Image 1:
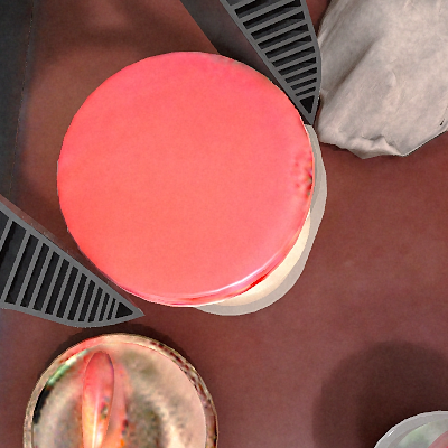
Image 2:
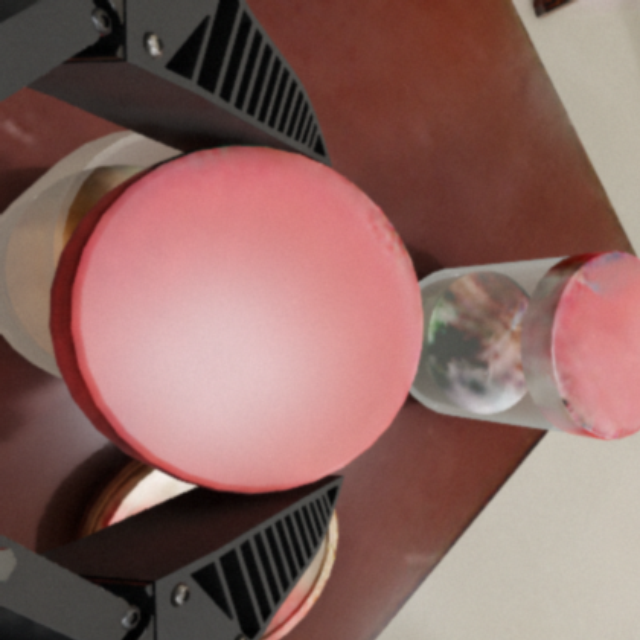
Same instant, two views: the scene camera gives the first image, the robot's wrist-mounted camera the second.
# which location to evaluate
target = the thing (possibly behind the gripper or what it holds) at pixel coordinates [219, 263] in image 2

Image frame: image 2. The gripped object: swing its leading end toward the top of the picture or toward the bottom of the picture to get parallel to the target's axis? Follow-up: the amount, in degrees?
0.6° down
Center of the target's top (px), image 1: (218, 167)
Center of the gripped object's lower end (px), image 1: (186, 185)
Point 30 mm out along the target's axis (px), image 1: (214, 134)
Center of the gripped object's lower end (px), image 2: (248, 321)
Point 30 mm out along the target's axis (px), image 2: (269, 254)
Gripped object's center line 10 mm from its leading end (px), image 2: (266, 321)
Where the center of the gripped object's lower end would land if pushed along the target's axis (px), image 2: (223, 321)
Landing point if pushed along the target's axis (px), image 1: (190, 199)

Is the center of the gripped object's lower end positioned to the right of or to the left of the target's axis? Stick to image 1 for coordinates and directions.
Left

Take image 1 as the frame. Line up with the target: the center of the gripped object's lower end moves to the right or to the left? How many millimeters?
11 mm right

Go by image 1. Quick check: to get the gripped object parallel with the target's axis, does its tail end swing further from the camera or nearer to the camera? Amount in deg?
1.2° further
